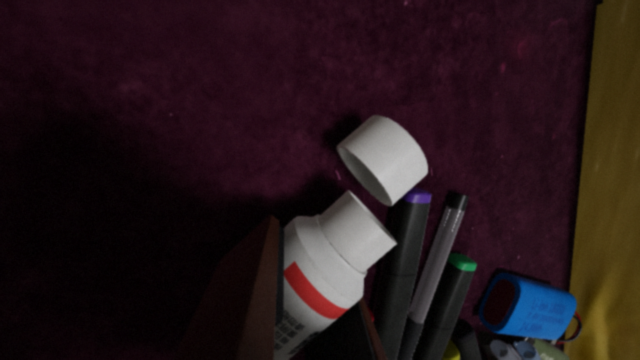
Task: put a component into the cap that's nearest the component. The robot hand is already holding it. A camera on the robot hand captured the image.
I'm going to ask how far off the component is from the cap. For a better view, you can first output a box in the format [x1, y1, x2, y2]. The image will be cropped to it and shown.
[220, 90, 490, 360]
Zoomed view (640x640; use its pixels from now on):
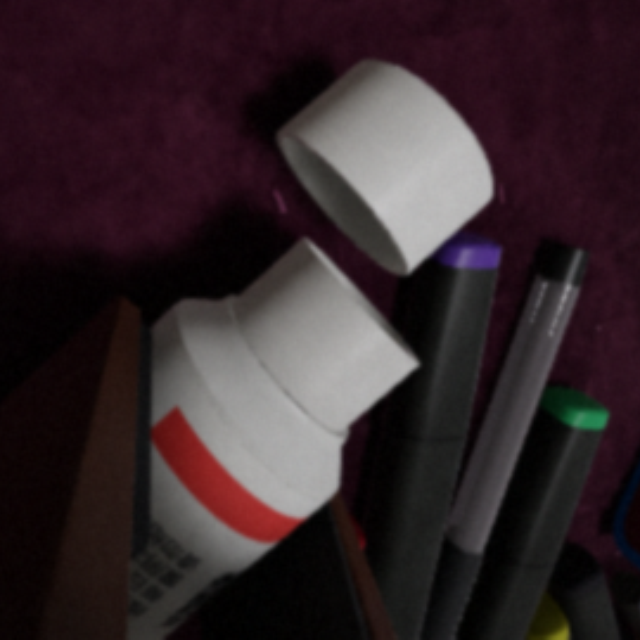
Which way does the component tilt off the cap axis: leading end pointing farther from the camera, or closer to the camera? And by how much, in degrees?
Closer, 10 degrees
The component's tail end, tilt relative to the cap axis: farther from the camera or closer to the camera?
Farther
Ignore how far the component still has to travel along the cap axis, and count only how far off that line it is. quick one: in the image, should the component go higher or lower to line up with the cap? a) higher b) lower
a
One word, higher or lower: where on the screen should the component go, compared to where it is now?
higher
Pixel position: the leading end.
(360, 297)
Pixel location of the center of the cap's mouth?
(338, 204)
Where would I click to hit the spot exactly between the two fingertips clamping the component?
(174, 435)
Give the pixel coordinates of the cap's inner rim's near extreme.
(349, 185)
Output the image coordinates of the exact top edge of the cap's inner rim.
(281, 142)
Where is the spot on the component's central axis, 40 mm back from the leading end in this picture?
(170, 465)
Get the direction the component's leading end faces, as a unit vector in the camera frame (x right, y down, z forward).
[0.73, -0.68, -0.11]
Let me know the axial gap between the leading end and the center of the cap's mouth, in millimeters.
7.9 mm
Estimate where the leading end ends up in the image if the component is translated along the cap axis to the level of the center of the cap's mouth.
(399, 263)
